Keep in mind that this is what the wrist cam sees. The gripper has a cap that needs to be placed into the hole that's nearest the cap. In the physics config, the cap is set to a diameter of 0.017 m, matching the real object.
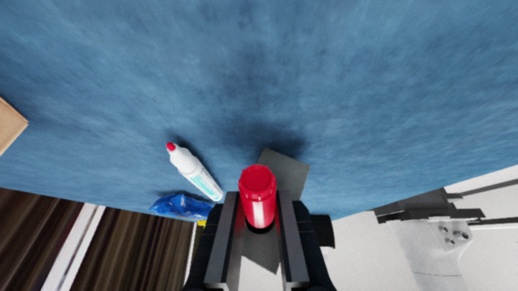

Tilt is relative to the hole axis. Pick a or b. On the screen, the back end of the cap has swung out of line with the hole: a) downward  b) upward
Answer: b

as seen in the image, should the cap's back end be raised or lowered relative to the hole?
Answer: it should be lowered.

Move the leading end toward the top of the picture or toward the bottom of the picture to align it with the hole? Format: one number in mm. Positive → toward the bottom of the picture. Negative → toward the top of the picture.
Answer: 0.4

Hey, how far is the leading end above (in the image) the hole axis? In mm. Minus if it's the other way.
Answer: 0.4

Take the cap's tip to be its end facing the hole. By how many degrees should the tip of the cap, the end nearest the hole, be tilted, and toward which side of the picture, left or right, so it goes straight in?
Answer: 3° to the left

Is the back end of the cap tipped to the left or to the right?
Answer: left
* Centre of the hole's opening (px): x=260, y=214
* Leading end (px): x=260, y=213
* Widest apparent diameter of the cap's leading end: 29 px
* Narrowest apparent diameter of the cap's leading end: 28 px
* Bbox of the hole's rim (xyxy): [242, 196, 277, 234]
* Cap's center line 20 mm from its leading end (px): x=259, y=200
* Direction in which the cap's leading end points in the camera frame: [0.04, 0.65, 0.76]
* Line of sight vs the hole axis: 7°
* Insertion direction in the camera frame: [-0.01, 0.50, 0.86]
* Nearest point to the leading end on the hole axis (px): x=260, y=213
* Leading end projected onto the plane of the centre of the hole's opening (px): x=260, y=213
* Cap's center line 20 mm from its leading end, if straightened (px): x=260, y=207
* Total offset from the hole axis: 0.4 mm
